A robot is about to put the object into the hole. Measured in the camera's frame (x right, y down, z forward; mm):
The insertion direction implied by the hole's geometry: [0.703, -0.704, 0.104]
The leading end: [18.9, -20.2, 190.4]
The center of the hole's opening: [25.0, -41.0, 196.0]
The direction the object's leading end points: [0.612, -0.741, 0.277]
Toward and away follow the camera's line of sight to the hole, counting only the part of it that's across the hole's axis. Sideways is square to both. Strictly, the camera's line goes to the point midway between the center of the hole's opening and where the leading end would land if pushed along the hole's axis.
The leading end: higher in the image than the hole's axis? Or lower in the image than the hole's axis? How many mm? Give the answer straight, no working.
lower, 10.2 mm
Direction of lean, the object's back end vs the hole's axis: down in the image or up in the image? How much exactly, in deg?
down, 5 deg
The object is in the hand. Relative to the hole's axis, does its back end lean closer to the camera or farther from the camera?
closer
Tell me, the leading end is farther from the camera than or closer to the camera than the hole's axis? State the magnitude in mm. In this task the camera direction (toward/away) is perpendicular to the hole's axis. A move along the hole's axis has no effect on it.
closer, 4.0 mm
